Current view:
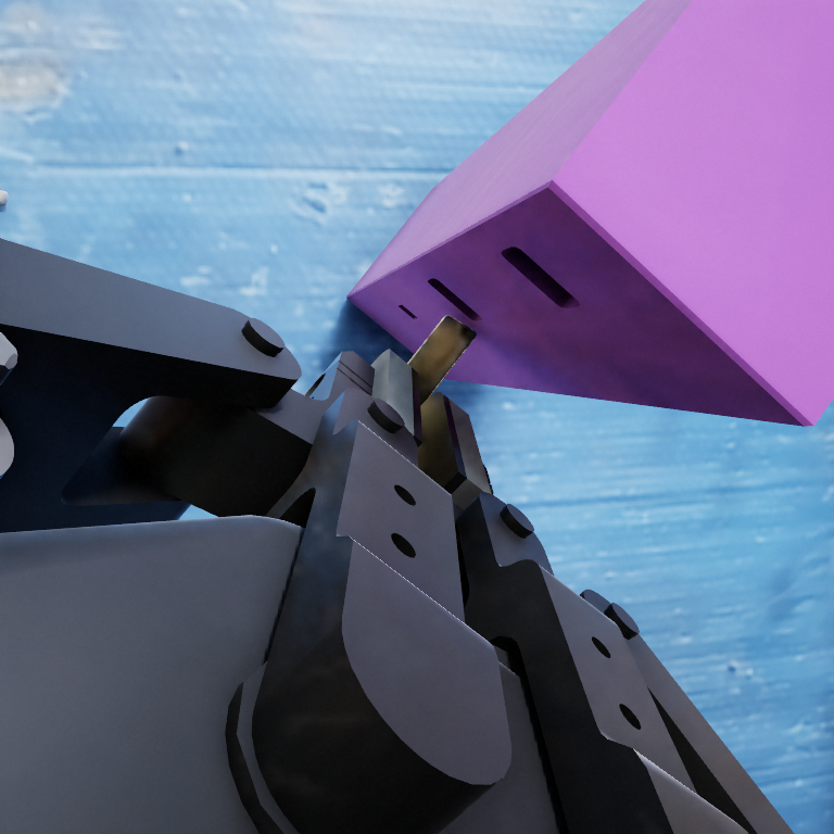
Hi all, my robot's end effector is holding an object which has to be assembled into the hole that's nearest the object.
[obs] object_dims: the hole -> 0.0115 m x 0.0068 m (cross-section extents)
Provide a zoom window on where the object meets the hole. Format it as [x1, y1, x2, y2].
[370, 230, 530, 390]
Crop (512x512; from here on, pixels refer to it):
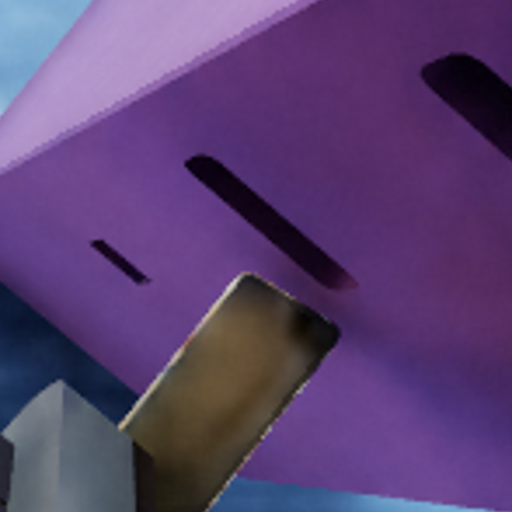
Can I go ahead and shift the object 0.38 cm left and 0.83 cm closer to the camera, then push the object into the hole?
No. Twist the object 5.1° clockwise, as seen from its tail end. Then make that move, and guide it straight in.
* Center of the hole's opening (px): [270, 224]
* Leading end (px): [298, 295]
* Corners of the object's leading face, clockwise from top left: [248, 260], [256, 255], [348, 331], [339, 334]
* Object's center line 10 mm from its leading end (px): [195, 428]
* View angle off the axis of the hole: 77.5°
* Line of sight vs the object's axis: 77.8°
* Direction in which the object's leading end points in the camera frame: [0.61, -0.79, 0.08]
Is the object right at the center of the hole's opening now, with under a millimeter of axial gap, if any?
Yes
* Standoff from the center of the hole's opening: 0.05 cm
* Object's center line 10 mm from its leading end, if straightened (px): [195, 427]
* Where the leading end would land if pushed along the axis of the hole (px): [303, 289]
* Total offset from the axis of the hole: 0.91 cm
